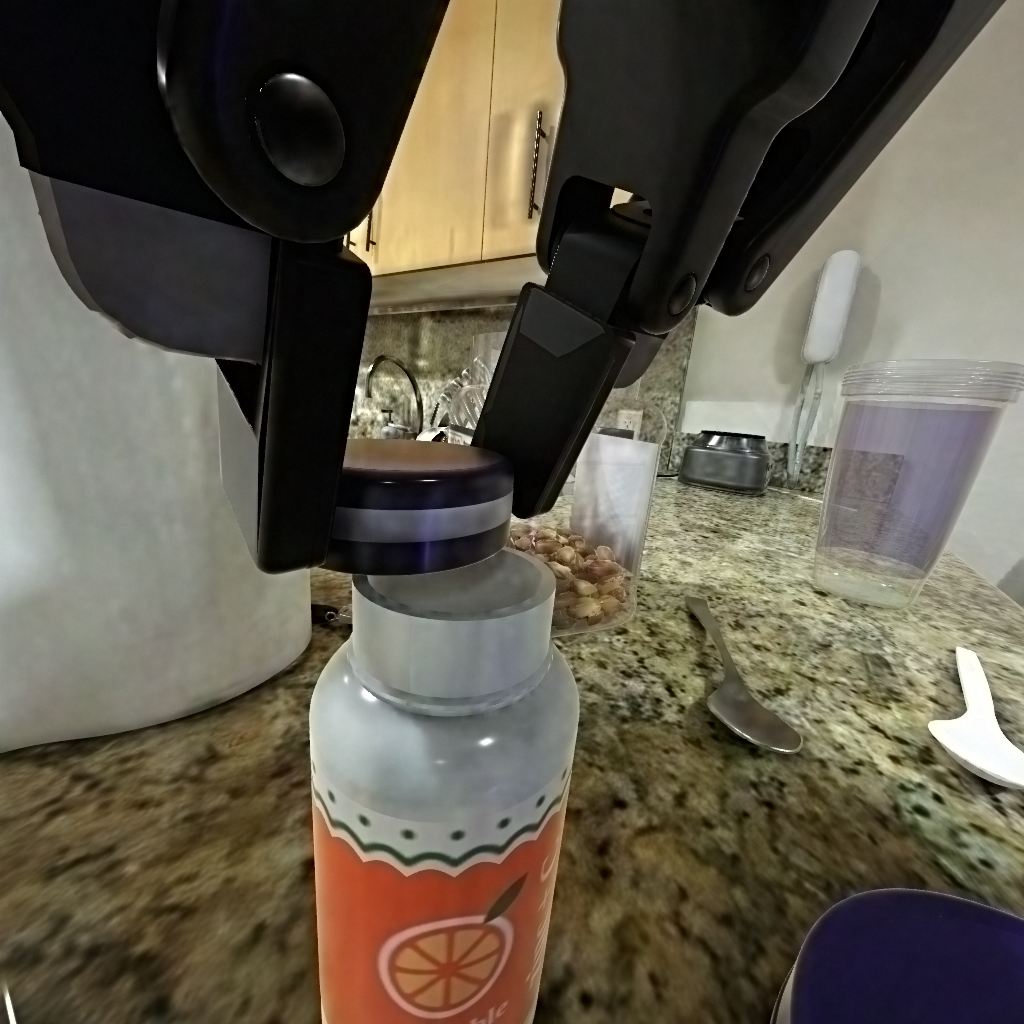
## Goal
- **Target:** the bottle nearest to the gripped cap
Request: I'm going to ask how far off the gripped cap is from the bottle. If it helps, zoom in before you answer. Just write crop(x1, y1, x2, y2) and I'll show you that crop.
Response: crop(110, 230, 740, 860)
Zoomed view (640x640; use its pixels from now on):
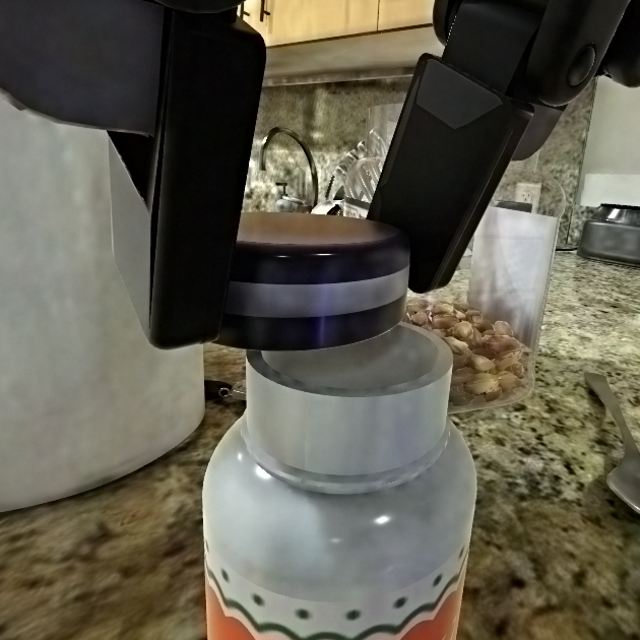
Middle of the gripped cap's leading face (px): (296, 306)
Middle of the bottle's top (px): (353, 346)
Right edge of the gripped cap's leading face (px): (404, 307)
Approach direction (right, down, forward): [-0.08, 0.97, 0.25]
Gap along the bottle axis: 5.7 mm
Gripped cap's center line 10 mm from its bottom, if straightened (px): (297, 251)
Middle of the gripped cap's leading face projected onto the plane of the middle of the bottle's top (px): (295, 335)
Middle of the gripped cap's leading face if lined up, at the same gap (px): (354, 316)
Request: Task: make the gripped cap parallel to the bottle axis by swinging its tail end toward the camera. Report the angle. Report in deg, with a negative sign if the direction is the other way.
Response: -1
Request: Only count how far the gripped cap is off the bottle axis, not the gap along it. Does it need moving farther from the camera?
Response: No.
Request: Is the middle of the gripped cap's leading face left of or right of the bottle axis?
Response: Left
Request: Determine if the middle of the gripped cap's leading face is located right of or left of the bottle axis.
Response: Left
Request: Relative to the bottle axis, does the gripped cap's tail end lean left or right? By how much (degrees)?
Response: Left, 1°
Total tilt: 2°
